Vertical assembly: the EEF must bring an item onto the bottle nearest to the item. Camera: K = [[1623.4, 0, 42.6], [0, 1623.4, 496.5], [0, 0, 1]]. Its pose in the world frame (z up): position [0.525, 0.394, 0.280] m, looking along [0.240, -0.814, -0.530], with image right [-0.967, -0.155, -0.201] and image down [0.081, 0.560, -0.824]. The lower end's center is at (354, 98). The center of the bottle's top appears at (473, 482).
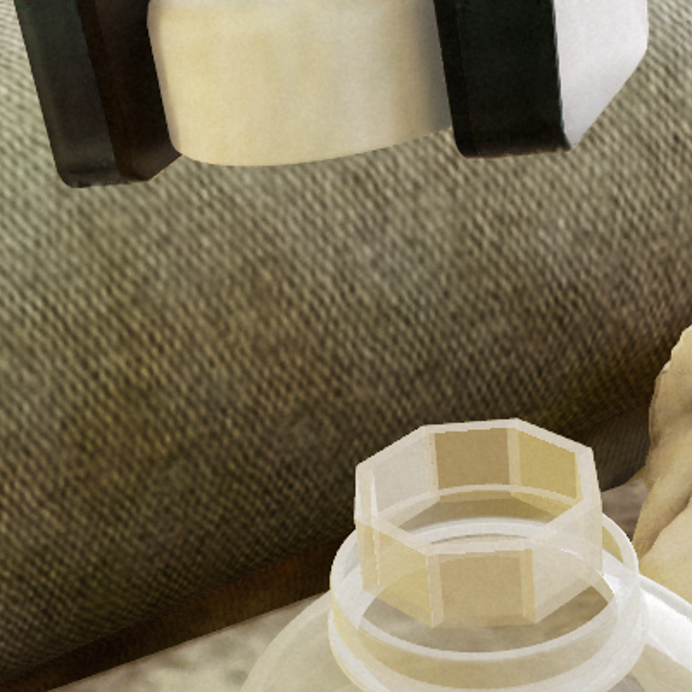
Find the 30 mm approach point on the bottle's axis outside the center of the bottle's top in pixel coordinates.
(449, 156)
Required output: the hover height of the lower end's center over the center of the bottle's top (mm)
37.8 mm
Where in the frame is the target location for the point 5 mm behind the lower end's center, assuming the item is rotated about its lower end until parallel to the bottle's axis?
(347, 30)
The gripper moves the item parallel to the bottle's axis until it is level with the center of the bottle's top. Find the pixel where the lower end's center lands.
(398, 527)
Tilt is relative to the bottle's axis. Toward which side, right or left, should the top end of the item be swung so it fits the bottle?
right
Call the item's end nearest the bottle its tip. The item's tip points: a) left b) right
b
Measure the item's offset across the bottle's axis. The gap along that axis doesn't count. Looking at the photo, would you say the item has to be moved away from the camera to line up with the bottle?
Yes
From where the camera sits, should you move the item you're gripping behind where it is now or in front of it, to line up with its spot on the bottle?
Behind
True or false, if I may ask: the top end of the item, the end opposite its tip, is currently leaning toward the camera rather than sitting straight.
False
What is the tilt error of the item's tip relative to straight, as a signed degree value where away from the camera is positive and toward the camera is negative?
-5°
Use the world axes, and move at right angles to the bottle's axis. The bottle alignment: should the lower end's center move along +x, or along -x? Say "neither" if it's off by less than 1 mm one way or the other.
-x
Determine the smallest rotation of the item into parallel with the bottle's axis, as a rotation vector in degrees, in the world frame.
[-5, -4, 0]
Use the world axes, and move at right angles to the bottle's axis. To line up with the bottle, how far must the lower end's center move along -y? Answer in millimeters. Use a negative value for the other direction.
5.8
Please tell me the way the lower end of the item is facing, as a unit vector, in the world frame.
[-0.07, 0.08, -0.99]
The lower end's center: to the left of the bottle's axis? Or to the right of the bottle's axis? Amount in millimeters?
left, 6.5 mm
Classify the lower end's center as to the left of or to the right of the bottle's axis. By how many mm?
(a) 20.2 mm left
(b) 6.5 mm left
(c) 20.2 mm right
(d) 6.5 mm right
b
